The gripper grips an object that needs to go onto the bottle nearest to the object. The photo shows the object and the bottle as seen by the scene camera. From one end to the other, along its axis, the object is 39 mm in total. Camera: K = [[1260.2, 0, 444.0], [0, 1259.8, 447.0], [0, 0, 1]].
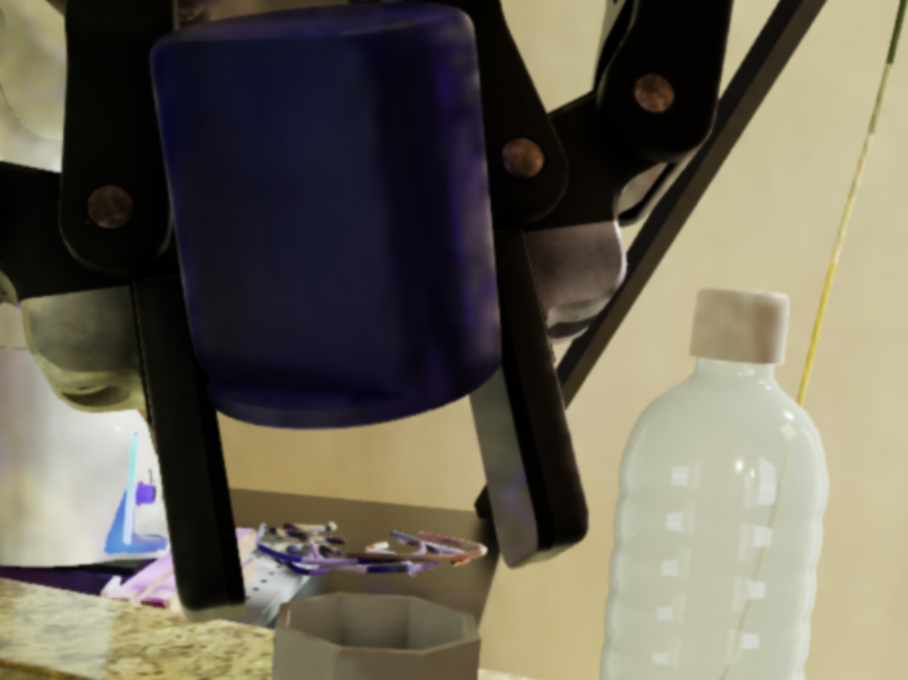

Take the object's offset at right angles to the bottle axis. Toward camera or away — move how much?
11.4 mm toward the camera.

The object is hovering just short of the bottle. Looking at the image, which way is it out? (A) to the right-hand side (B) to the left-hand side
B

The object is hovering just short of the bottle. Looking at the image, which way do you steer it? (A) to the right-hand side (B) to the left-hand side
A

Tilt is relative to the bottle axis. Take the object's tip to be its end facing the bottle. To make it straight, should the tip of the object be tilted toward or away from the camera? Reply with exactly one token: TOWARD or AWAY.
TOWARD

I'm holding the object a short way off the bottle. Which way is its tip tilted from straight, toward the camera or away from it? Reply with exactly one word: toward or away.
away

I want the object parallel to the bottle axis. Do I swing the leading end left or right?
left

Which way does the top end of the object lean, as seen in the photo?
Left

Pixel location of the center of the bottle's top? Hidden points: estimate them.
(378, 620)

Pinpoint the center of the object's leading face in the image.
(351, 368)

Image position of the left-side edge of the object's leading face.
(201, 380)

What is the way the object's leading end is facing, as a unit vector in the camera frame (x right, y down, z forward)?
[0.08, 0.90, 0.42]

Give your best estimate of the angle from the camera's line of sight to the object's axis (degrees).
69°

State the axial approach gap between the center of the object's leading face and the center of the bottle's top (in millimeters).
26.7 mm

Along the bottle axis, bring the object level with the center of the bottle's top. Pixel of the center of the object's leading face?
(335, 590)
